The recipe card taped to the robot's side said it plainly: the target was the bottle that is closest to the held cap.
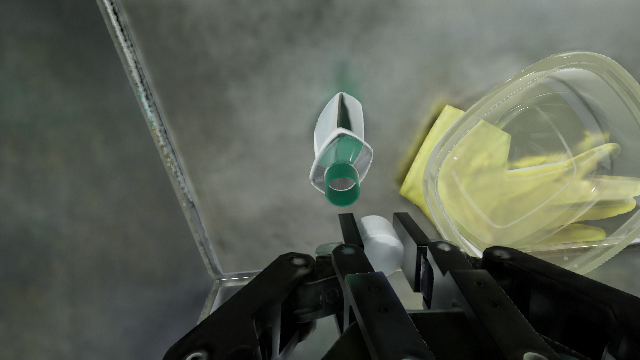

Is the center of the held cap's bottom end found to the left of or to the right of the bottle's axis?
Right
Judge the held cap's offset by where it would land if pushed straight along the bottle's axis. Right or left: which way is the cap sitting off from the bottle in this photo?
right
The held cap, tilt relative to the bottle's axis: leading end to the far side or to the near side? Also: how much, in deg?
Far side, 8.1 degrees
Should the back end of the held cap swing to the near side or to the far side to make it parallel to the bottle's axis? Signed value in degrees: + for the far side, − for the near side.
8.1
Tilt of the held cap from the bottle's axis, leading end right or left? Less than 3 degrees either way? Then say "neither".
Left
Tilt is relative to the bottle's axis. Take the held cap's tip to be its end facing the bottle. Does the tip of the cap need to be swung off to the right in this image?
Yes.
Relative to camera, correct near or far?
Near
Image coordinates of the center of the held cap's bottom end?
[371, 236]
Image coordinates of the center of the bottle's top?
[342, 191]
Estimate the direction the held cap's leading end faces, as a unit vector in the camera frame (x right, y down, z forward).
[-0.07, -0.35, 0.94]
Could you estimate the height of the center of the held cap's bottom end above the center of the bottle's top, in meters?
0.0301 m
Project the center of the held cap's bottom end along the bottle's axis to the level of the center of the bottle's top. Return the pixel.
[365, 202]
